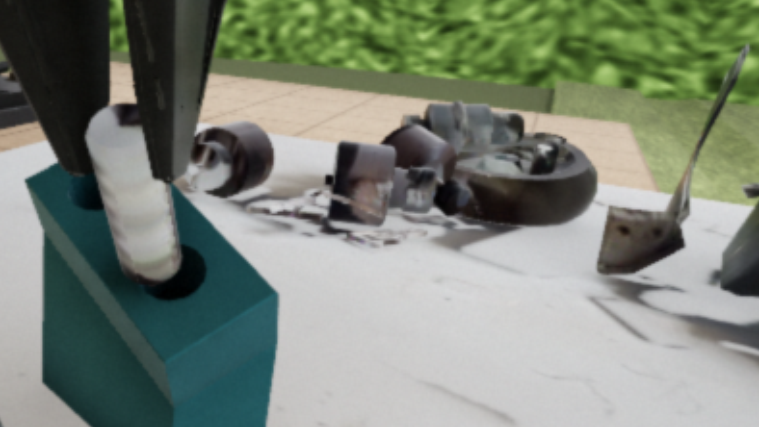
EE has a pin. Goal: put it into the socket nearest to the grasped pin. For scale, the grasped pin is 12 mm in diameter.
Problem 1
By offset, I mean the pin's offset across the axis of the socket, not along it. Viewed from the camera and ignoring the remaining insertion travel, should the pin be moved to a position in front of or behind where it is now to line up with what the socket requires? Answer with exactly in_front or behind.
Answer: in_front
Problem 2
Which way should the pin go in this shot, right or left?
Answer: It should go right.
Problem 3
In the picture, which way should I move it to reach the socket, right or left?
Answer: right
